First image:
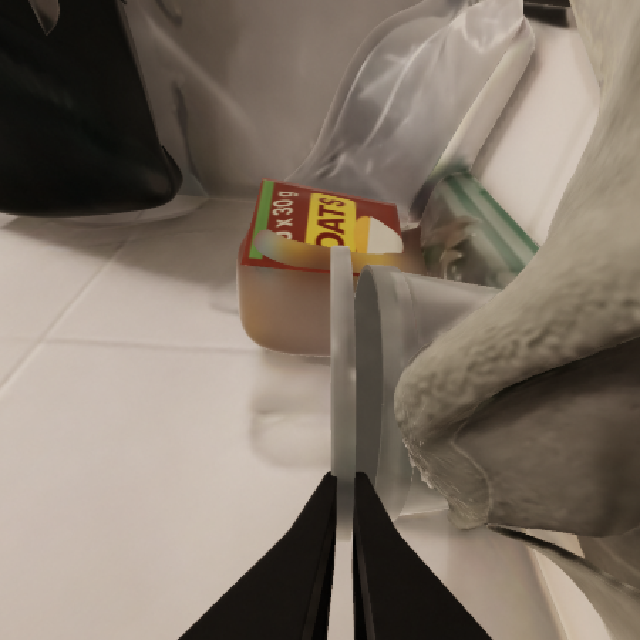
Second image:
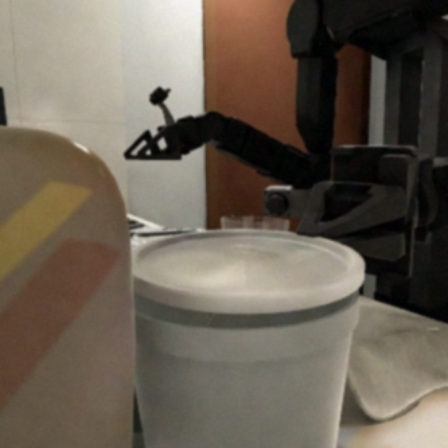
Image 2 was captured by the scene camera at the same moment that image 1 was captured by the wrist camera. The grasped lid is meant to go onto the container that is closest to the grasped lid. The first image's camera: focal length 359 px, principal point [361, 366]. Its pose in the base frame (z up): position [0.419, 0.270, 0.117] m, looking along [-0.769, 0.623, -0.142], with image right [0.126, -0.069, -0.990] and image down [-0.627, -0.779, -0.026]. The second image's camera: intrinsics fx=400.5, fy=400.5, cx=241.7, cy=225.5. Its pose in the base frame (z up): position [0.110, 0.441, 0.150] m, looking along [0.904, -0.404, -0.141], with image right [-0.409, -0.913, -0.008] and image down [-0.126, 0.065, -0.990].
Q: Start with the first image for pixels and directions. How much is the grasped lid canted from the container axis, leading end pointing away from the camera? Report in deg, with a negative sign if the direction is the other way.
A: -3
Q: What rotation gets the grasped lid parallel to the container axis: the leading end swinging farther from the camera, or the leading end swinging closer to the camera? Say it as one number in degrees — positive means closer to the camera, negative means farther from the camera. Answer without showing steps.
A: -3
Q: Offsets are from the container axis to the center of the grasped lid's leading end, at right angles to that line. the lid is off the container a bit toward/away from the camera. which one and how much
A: toward, 11 mm
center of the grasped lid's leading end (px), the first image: [346, 390]
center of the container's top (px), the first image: [358, 390]
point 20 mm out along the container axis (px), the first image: [315, 389]
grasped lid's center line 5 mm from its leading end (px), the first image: [334, 390]
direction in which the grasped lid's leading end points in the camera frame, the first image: [1.00, 0.00, 0.09]
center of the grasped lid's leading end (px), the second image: [243, 265]
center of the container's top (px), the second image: [239, 284]
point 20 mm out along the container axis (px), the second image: [238, 244]
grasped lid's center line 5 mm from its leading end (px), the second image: [243, 256]
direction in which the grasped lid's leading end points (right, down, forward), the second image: [0.00, 0.98, 0.20]
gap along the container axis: 7 mm
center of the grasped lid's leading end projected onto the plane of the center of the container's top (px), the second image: [243, 278]
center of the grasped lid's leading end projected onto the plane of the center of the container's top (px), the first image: [361, 390]
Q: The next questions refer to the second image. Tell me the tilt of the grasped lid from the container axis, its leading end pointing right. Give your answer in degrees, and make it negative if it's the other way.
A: -1
